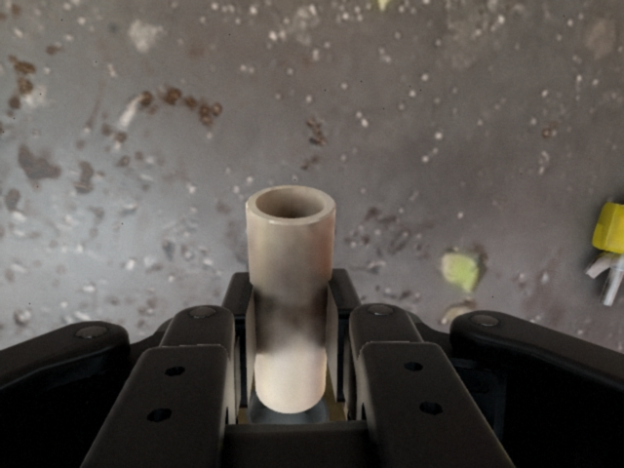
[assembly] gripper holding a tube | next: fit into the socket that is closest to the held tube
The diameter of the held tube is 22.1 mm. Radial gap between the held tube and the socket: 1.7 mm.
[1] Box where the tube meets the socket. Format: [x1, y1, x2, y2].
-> [90, 98, 460, 468]
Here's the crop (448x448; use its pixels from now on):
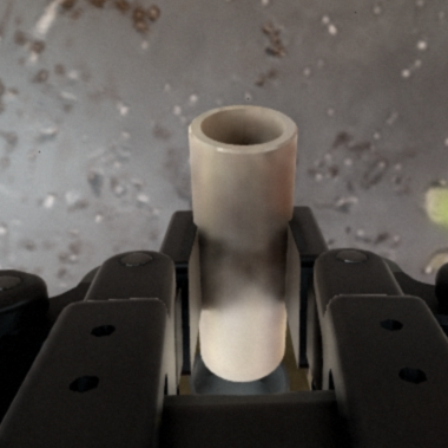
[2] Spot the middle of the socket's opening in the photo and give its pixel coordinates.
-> (239, 377)
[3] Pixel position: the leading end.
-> (242, 347)
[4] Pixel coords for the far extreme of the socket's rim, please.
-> (246, 342)
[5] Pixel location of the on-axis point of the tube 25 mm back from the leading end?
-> (242, 274)
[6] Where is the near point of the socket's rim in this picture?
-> (231, 420)
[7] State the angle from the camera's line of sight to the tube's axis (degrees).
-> 41
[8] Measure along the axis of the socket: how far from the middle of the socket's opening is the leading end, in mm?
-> 12.3 mm
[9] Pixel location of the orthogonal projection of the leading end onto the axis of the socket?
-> (246, 347)
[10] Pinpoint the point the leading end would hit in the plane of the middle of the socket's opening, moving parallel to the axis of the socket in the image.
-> (236, 378)
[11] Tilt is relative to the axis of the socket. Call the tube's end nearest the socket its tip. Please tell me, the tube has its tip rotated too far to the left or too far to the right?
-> Too far to the right.
